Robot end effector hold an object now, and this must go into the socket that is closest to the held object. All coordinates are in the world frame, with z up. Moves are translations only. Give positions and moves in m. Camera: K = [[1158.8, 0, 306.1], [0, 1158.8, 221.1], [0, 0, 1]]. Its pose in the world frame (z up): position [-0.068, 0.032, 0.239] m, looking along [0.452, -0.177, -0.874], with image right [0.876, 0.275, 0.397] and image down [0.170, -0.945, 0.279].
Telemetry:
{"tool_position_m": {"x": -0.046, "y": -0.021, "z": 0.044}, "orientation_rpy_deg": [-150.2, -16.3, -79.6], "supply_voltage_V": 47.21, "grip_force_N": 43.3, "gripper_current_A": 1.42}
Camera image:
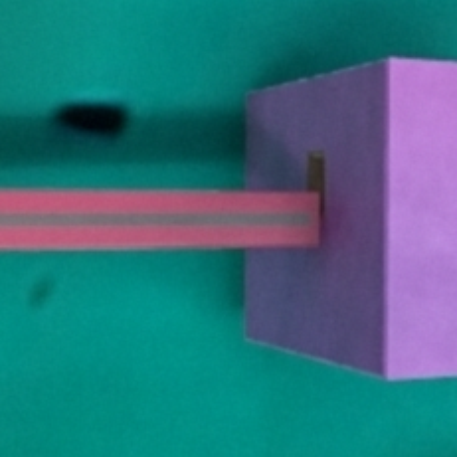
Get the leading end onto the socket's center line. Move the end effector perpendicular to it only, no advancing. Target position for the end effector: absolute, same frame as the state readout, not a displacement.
{"x": -0.047, "y": -0.016, "z": 0.040}
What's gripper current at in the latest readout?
1.42 A
